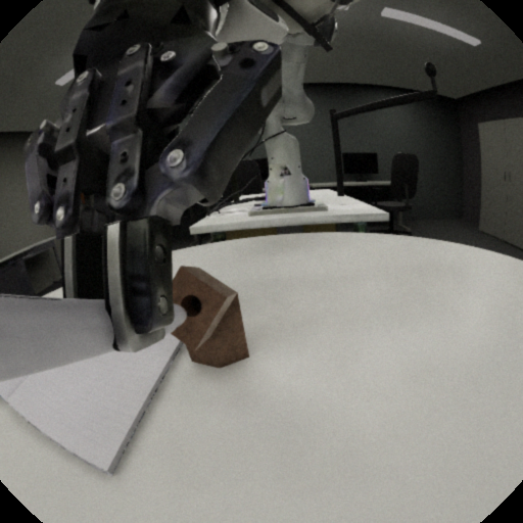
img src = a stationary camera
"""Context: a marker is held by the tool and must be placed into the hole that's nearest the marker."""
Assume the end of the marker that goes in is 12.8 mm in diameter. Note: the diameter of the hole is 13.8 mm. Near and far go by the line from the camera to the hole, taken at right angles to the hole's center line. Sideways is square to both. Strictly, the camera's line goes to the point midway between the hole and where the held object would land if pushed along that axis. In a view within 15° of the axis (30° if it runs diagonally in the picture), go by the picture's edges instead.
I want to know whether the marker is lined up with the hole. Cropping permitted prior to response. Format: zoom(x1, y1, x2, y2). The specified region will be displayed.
zoom(150, 250, 260, 360)
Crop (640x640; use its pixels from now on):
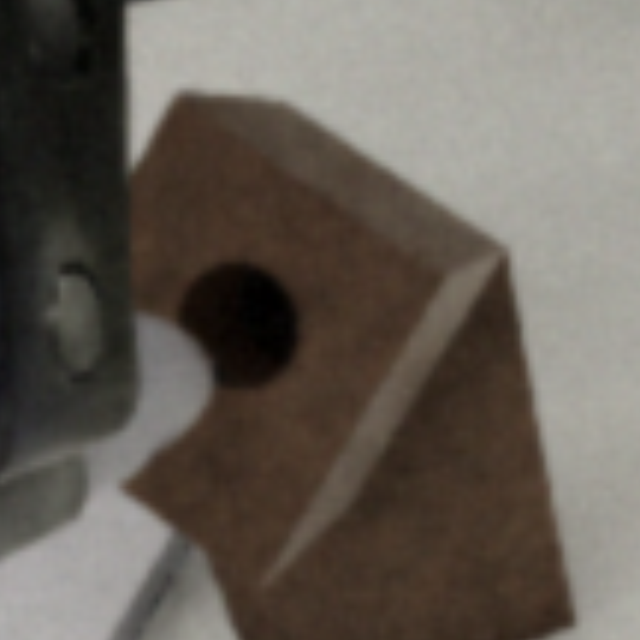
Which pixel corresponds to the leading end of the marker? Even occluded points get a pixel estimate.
[209, 369]
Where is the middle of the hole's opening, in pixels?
[237, 326]
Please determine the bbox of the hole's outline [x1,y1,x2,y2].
[178, 261, 298, 390]
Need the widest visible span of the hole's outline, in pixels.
130 px
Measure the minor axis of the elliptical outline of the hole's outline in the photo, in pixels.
117 px
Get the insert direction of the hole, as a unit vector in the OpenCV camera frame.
[0.06, 0.05, 1.00]
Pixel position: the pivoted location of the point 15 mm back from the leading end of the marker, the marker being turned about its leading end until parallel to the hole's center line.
[147, 395]
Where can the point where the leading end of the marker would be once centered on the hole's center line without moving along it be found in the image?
[198, 340]
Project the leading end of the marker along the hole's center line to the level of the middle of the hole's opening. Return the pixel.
[247, 353]
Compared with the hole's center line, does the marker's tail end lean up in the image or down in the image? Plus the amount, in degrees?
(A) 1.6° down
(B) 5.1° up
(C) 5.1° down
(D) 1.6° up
B
